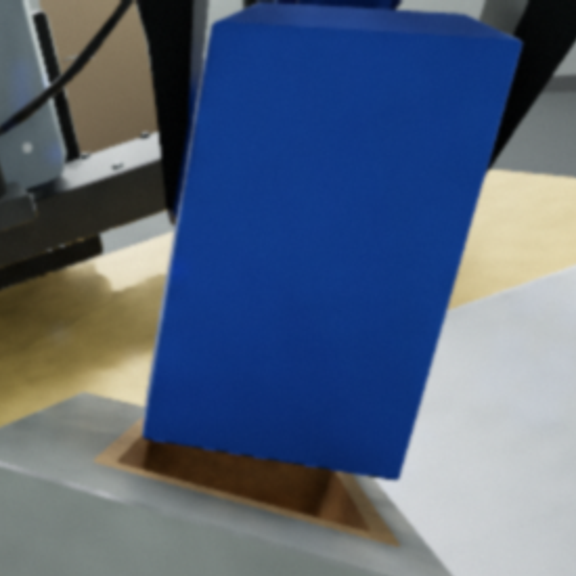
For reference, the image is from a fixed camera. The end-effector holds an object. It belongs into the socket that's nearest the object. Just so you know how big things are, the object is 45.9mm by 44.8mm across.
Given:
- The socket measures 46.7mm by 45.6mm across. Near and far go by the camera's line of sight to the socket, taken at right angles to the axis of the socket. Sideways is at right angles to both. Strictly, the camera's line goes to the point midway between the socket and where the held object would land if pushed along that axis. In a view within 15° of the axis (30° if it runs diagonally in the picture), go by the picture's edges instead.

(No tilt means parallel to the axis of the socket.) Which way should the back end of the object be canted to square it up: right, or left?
It should be canted right.
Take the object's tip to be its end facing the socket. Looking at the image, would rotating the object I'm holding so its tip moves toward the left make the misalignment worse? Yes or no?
No
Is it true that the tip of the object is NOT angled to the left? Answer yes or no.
yes
